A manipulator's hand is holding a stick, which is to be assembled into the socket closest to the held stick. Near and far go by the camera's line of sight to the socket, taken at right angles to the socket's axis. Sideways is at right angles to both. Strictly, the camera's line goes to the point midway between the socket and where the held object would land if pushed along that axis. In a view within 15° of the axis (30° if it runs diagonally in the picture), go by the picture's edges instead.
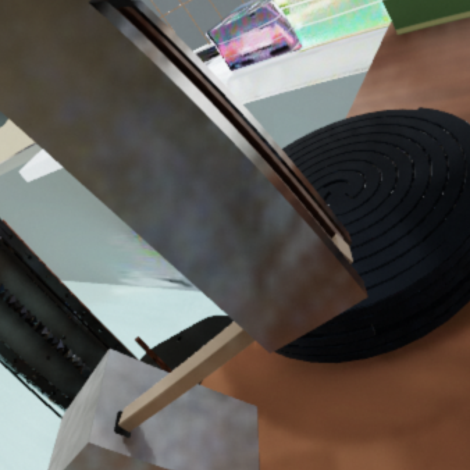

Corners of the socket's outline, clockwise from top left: (117, 409), (133, 415), (130, 438), (113, 432)
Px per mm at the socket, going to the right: 4.8
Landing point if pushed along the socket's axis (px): (126, 420)
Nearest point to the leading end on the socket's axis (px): (125, 422)
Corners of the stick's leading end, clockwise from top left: (124, 407), (135, 414), (129, 432), (117, 425)
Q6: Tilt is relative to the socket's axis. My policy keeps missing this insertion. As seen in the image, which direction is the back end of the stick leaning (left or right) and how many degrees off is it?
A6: Right, 7 degrees
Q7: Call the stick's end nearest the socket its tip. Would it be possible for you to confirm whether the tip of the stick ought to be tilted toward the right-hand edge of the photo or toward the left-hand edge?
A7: It ought to be tilted toward the right-hand edge.
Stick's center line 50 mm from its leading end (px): (312, 275)
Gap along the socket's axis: 0.5 mm
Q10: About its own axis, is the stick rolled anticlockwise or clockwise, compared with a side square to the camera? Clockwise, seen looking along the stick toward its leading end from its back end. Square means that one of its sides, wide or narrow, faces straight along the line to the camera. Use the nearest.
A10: Anticlockwise
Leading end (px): (127, 419)
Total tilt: 8 degrees
